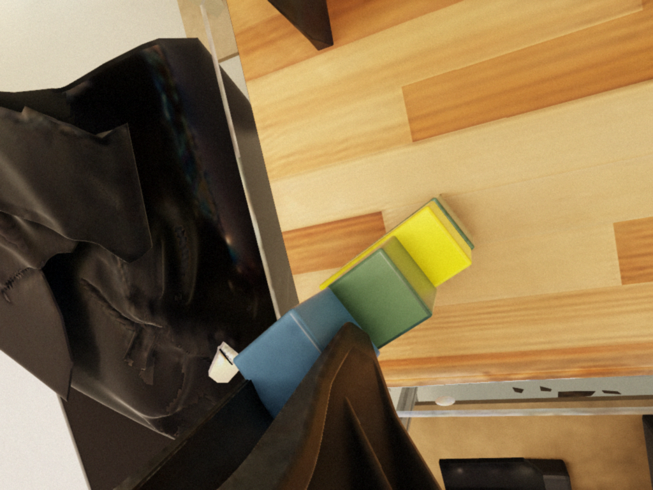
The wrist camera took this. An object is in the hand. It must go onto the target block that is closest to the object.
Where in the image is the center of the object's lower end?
(326, 340)

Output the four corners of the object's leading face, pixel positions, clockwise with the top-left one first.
(276, 330), (329, 285), (382, 352), (323, 394)

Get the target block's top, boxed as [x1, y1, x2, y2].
[318, 247, 434, 357]

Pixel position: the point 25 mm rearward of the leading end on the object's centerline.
(294, 370)

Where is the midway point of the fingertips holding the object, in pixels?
(315, 345)

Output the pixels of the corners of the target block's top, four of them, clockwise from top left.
(318, 293), (380, 247), (434, 316), (367, 357)

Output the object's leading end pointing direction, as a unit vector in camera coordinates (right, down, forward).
[0.38, -0.13, 0.91]

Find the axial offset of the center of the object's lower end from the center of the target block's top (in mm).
4.1 mm

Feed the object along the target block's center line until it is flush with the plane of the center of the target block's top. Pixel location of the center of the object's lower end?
(329, 336)

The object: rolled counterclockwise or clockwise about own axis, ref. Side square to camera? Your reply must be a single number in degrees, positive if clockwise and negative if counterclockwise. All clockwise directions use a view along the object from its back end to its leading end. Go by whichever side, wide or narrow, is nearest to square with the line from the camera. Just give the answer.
4

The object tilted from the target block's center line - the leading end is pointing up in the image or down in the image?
down

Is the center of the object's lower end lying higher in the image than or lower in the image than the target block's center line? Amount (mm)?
lower, 14.4 mm

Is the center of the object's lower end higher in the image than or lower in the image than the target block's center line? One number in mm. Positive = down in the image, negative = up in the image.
14.4

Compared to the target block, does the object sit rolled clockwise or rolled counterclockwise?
counterclockwise

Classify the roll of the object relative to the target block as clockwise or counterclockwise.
counterclockwise

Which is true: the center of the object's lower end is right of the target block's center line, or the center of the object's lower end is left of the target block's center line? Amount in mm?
left, 16.1 mm

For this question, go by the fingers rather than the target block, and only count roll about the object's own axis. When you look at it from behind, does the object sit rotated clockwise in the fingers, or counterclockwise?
counterclockwise

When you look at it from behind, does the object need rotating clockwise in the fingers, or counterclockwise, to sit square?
clockwise

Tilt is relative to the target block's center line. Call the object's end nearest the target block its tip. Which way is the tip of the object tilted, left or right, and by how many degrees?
Right, 4 degrees

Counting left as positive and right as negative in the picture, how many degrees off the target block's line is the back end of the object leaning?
4°
